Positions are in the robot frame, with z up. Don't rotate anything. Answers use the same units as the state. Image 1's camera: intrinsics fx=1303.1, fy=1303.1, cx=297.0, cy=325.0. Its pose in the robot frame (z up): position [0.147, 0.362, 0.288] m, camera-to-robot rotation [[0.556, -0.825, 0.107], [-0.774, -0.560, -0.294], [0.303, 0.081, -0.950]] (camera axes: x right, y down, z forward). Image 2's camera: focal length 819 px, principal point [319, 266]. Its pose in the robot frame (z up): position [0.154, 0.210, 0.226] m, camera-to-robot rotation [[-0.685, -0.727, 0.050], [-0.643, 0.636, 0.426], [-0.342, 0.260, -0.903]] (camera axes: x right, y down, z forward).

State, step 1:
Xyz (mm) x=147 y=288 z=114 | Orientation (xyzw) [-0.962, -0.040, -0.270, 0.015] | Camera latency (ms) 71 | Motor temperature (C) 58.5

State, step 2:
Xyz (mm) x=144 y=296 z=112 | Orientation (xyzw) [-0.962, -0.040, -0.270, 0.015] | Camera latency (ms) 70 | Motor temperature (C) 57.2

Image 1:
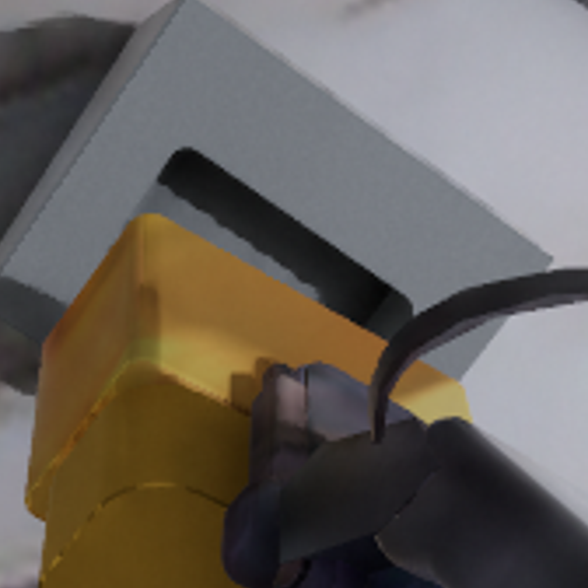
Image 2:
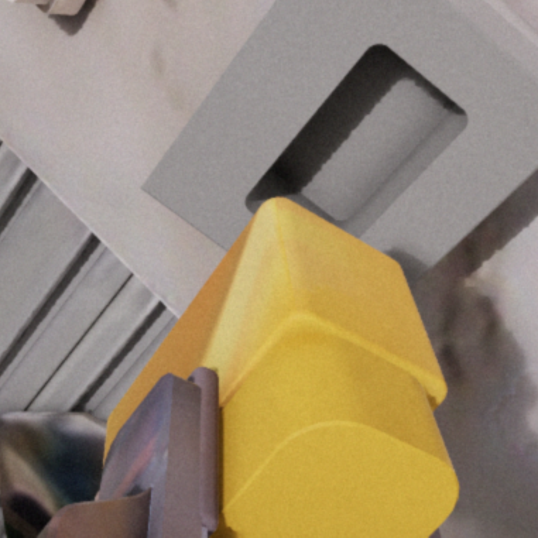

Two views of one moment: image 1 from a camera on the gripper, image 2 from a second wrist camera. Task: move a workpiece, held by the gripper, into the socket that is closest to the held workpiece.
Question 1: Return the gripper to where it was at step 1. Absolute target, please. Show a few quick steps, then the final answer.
Now at x=144 y=296 z=112
Move by x=3 y=-8 z=2
x: 144 + 3 = 147
y: 296 - 8 = 288
z: 112 + 2 = 114
Final answer: x=147 y=288 z=114
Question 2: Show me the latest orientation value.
[-0.962, -0.040, -0.270, 0.015]
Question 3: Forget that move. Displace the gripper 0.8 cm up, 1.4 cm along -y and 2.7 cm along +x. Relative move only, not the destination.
x=27 y=-14 z=8
